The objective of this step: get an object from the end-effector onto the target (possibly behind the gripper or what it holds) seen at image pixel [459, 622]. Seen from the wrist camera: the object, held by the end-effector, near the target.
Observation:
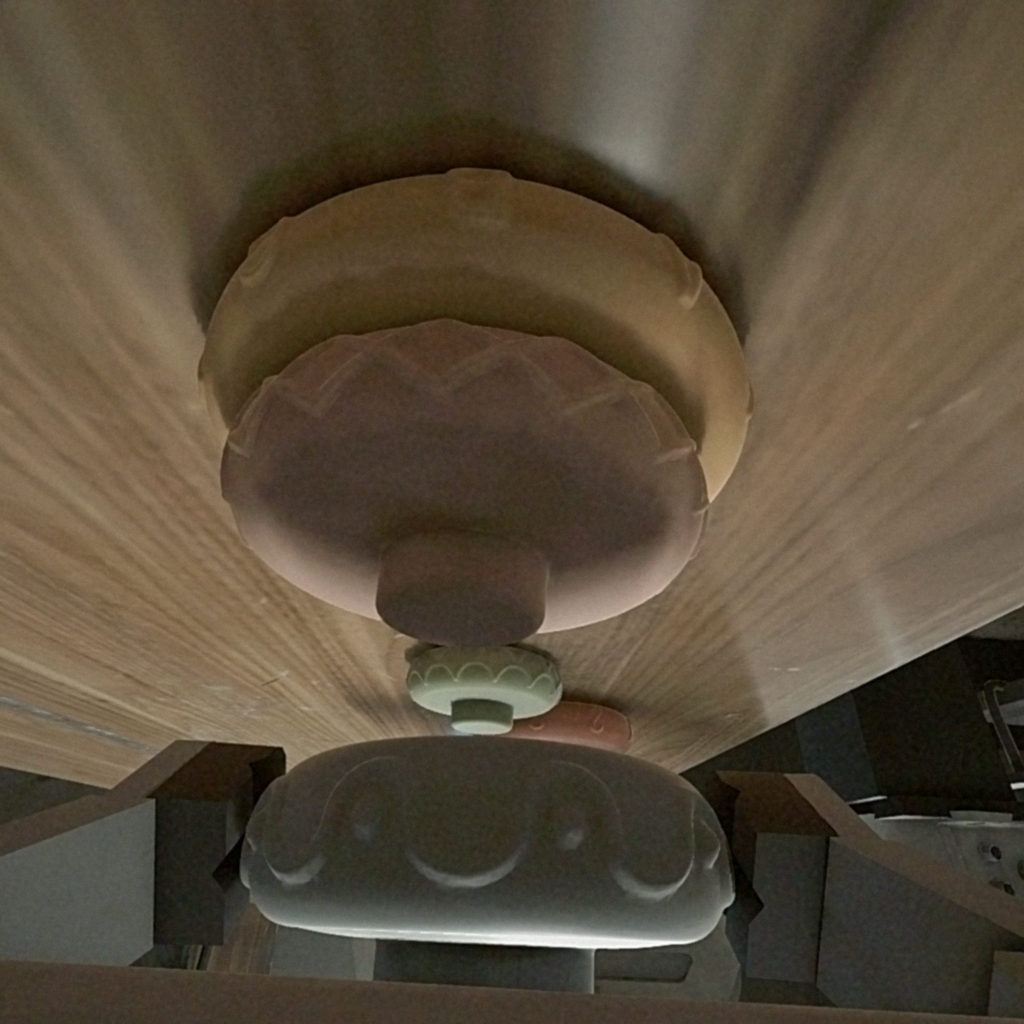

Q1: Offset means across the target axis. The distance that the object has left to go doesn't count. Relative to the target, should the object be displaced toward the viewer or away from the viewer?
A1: Toward the viewer
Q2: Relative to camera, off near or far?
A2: Far
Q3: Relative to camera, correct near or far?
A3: Near
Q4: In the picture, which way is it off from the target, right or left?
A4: right
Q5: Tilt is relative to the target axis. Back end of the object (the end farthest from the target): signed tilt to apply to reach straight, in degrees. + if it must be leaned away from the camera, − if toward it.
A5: 5°
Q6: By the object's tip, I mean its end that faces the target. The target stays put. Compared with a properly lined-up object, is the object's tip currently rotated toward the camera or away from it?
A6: The tip is rotated 5° away from the camera.
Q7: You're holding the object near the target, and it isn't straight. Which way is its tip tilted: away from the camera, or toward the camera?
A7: away
